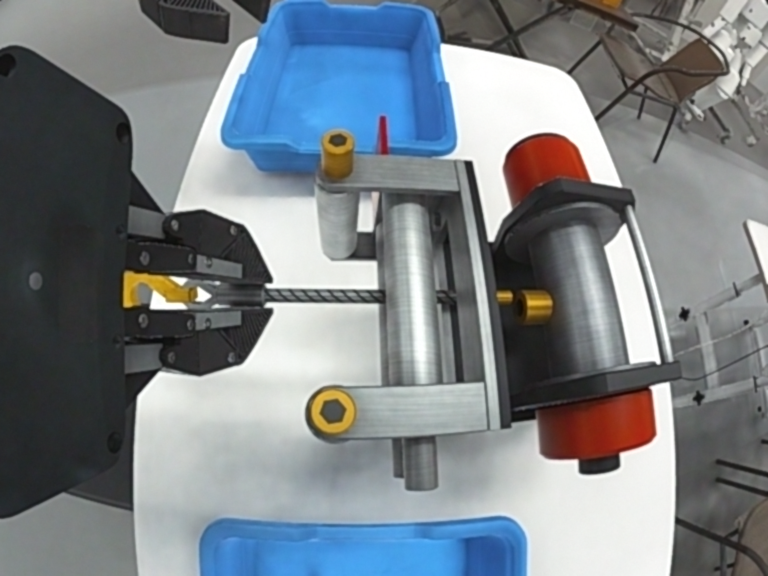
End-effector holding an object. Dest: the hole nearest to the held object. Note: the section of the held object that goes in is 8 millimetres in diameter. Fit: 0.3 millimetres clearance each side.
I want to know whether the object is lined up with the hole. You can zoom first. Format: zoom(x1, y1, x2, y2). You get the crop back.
zoom(470, 250, 570, 350)
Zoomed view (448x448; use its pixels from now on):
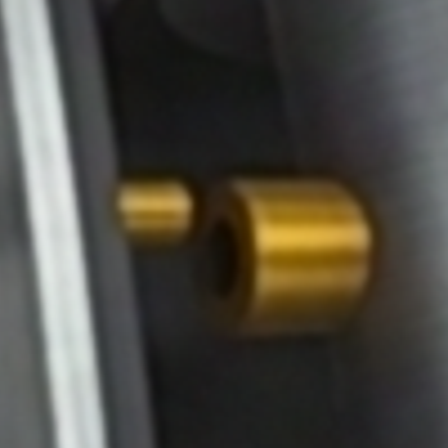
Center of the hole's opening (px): (223, 258)
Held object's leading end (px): (180, 213)
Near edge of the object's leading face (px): (193, 212)
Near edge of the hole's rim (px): (239, 258)
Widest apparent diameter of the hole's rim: 72 px
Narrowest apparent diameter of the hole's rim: 31 px
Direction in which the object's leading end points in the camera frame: [0.99, 0.01, 0.10]
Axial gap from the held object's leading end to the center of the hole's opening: 4.2 mm
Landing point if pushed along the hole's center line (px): (209, 213)
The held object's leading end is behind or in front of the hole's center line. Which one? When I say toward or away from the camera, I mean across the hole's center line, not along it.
Behind
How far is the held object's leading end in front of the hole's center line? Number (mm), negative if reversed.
-4.3
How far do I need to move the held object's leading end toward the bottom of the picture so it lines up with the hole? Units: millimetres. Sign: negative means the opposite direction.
6.0
